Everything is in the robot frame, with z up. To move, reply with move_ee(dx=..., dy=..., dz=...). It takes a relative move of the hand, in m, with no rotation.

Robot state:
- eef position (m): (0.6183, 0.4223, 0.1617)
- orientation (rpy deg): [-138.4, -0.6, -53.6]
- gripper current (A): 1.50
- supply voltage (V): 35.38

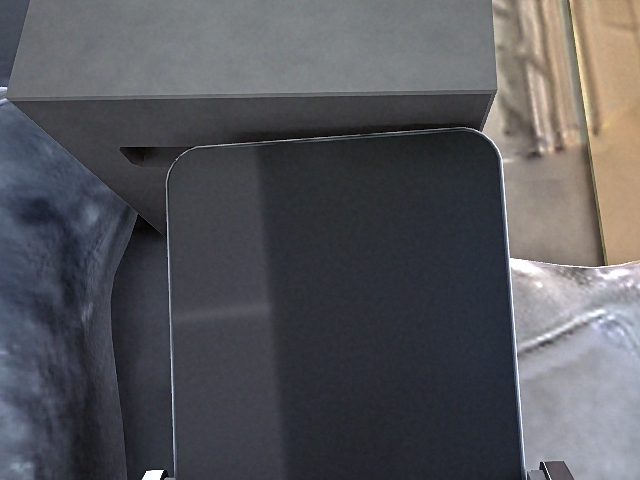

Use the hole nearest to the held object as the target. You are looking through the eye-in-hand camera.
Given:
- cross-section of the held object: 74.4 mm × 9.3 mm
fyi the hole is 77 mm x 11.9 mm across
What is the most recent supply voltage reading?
35.38 V
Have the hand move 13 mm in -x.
move_ee(dx=-0.0130, dy=0.0000, dz=0.0000)
